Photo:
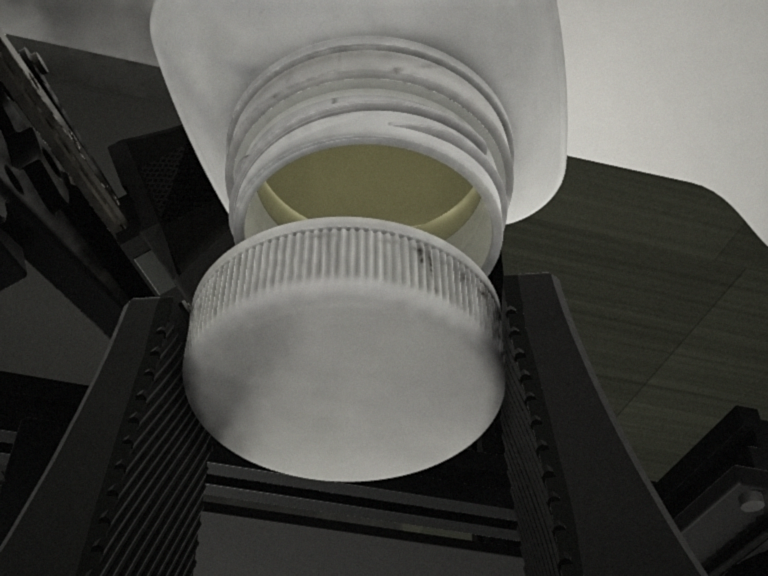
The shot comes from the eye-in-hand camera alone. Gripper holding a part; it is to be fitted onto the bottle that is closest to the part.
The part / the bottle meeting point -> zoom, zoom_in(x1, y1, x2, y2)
zoom_in(110, 100, 570, 560)
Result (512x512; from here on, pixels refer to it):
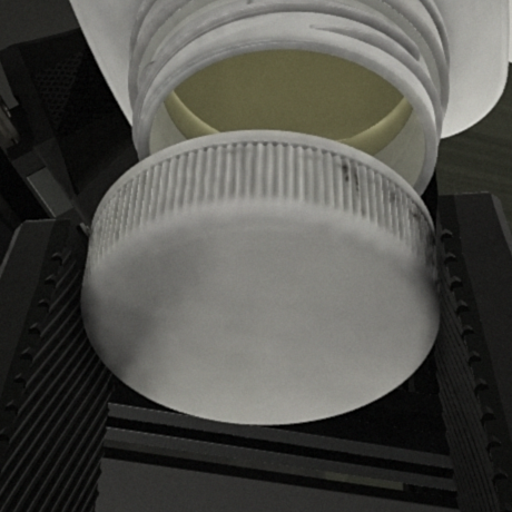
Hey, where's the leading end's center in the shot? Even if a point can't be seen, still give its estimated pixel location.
(263, 255)
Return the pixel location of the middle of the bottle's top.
(287, 158)
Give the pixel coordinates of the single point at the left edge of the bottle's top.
(135, 152)
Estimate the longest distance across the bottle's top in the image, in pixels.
302 px
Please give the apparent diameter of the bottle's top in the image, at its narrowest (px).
213 px
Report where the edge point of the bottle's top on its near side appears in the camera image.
(292, 38)
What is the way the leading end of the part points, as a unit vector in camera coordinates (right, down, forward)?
[-0.01, -0.73, 0.68]
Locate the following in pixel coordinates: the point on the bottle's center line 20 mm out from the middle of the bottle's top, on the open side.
(284, 294)
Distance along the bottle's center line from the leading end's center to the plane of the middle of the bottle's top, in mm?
9.6 mm
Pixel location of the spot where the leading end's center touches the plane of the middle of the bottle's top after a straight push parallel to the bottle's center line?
(266, 194)
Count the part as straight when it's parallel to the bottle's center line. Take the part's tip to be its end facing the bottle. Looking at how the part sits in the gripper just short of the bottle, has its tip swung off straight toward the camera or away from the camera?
Its tip has swung 2° away from the camera.
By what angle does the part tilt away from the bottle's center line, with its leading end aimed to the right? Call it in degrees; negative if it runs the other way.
-1
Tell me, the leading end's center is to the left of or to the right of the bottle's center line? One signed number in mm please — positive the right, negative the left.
-2.4
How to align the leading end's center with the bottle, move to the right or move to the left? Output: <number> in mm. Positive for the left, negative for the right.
-2.4
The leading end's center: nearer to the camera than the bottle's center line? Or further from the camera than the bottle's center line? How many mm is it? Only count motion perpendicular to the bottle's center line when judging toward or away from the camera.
Further, 6.4 mm
